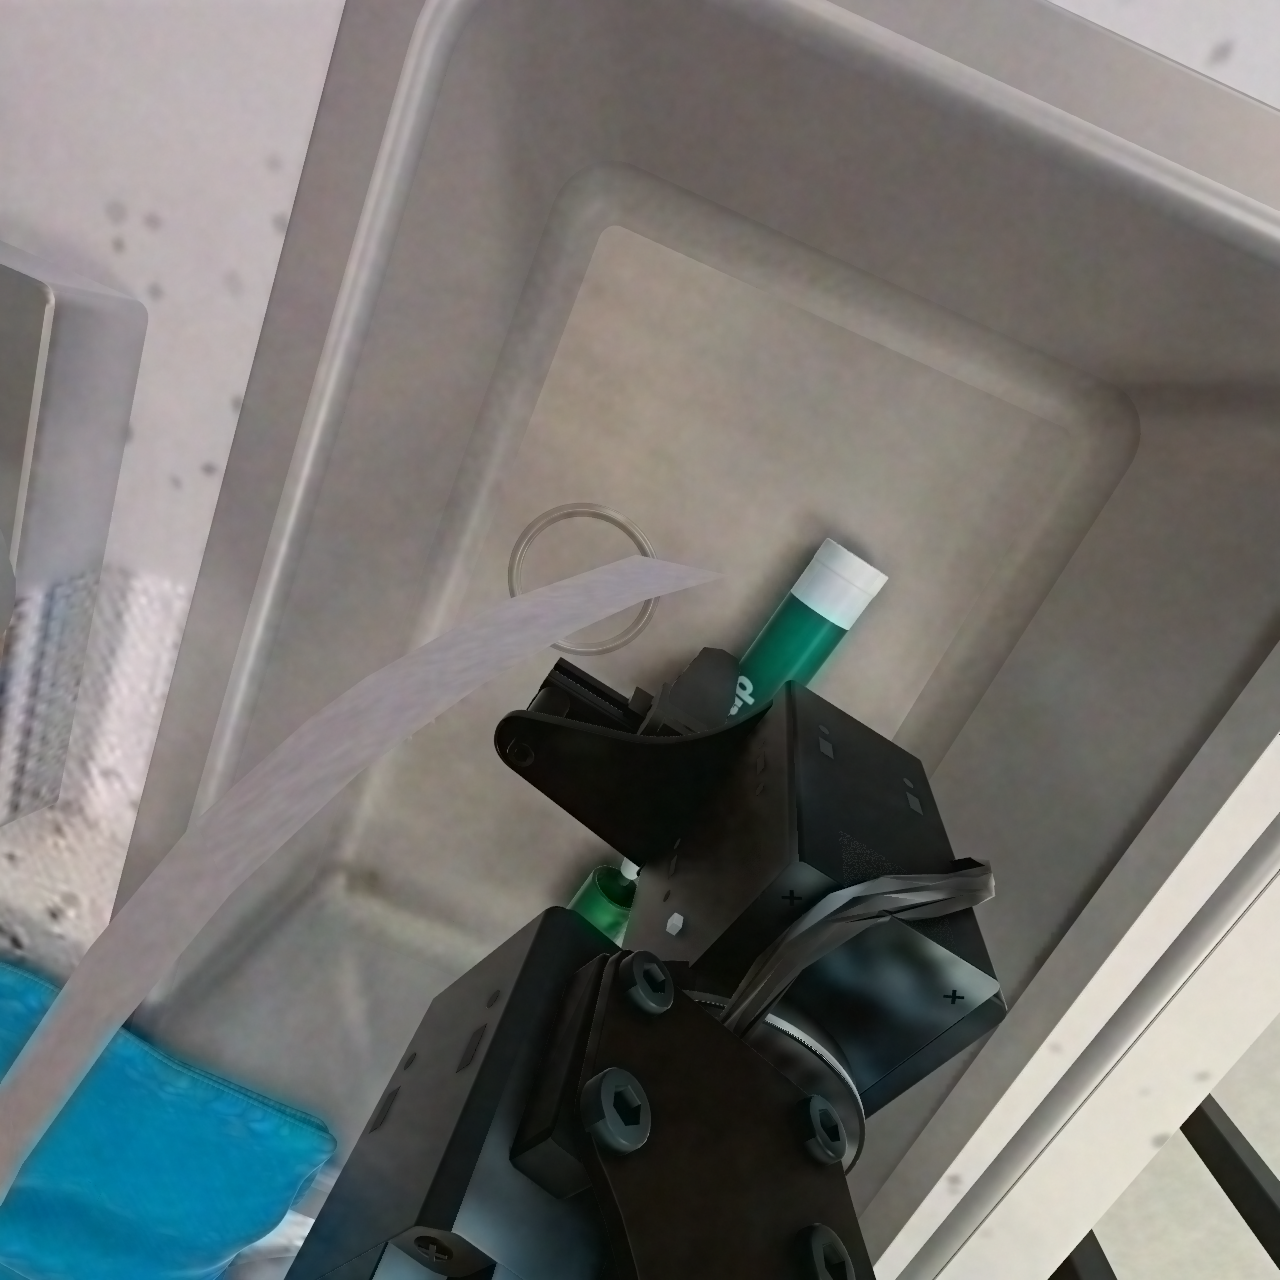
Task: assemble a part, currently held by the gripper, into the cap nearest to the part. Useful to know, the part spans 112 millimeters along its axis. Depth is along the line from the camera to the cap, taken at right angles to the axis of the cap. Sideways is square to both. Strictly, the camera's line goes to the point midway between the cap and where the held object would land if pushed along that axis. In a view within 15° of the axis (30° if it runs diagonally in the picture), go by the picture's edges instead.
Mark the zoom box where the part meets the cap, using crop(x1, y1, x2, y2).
crop(570, 840, 670, 940)
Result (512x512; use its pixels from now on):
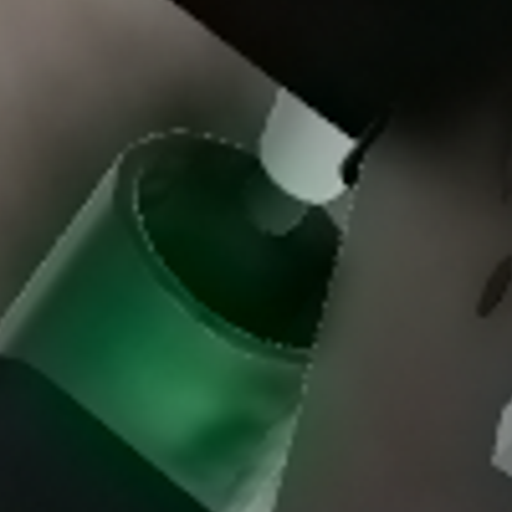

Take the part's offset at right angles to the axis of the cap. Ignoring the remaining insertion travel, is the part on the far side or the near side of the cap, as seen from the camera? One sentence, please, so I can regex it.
It is on the far side.

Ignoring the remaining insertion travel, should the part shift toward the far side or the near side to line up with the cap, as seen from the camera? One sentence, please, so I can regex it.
It should shift toward the near side.
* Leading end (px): [263, 215]
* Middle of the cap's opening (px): [247, 243]
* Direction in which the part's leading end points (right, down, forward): [-0.52, 0.81, 0.27]

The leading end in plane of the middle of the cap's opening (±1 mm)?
Yes
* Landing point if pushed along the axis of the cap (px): [256, 223]
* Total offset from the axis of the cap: 0.0021 m
